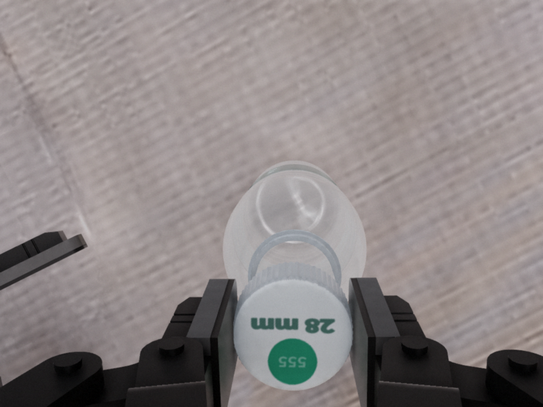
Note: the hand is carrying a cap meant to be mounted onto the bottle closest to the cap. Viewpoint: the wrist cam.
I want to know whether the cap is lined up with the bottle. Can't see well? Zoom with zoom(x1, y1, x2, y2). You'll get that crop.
zoom(180, 190, 370, 380)
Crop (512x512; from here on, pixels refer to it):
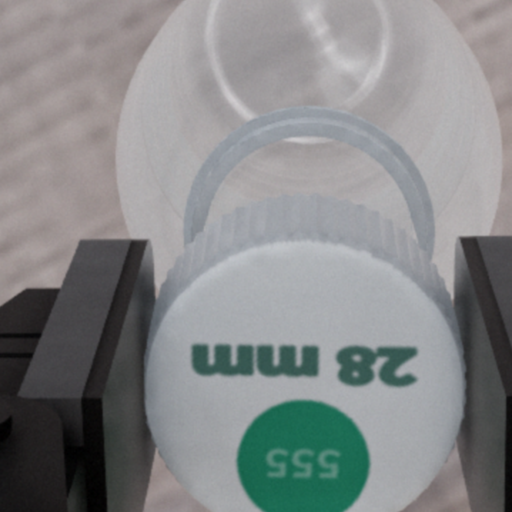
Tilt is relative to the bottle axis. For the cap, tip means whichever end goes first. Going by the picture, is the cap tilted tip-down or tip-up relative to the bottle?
tip-up
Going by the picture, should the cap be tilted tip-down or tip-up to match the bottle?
tip-down
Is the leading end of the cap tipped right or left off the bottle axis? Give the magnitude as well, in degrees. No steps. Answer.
0°
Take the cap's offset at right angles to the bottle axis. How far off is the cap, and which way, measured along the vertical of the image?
2 mm toward the bottom
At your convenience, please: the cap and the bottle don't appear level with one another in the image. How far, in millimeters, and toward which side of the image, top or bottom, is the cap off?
Toward the bottom, 2 mm
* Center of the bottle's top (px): (309, 264)
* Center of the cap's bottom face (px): (303, 340)
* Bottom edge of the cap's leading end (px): (303, 485)
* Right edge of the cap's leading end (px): (457, 342)
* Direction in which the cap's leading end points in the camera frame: [0.03, -0.16, 0.99]
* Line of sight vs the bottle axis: 13°
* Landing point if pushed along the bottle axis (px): (303, 278)
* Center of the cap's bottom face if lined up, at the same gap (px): (310, 324)
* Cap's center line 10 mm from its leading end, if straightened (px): (303, 370)
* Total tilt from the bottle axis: 5°
